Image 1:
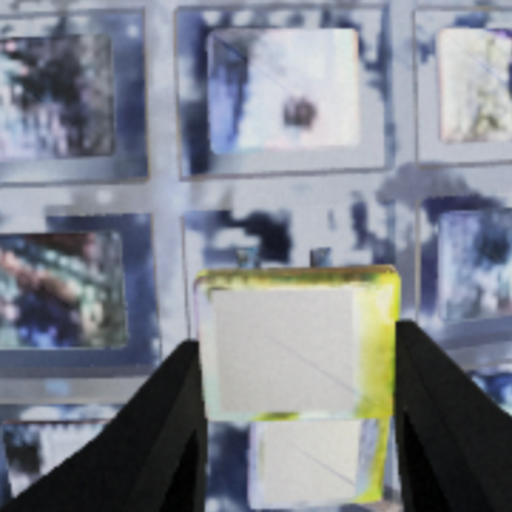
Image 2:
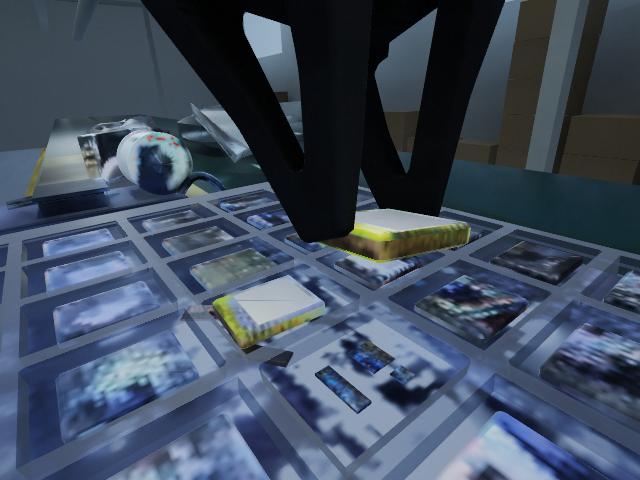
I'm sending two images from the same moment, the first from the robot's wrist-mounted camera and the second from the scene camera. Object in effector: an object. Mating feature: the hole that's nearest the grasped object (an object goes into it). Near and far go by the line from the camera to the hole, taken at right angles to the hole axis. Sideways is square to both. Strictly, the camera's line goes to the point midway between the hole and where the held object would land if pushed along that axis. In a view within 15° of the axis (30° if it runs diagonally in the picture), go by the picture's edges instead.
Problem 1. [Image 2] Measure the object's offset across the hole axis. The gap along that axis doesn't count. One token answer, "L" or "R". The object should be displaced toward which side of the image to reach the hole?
L

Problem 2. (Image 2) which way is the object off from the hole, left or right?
right

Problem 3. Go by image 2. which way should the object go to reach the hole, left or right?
left

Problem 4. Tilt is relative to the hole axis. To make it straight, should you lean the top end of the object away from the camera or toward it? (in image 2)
toward

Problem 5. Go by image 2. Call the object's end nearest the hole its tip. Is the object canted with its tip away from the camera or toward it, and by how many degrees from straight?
Tip toward the camera, 10°

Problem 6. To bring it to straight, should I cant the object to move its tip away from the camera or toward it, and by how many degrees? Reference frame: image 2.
Tip away from the camera, 10°

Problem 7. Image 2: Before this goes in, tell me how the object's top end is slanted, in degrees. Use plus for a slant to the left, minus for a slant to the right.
-3°

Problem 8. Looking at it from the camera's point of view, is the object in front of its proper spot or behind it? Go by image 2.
behind

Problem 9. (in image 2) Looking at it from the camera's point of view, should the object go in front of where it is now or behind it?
front

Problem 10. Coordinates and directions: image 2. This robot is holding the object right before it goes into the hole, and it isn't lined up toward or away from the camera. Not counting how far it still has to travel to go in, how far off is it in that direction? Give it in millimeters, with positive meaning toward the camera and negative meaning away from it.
-2.8 mm
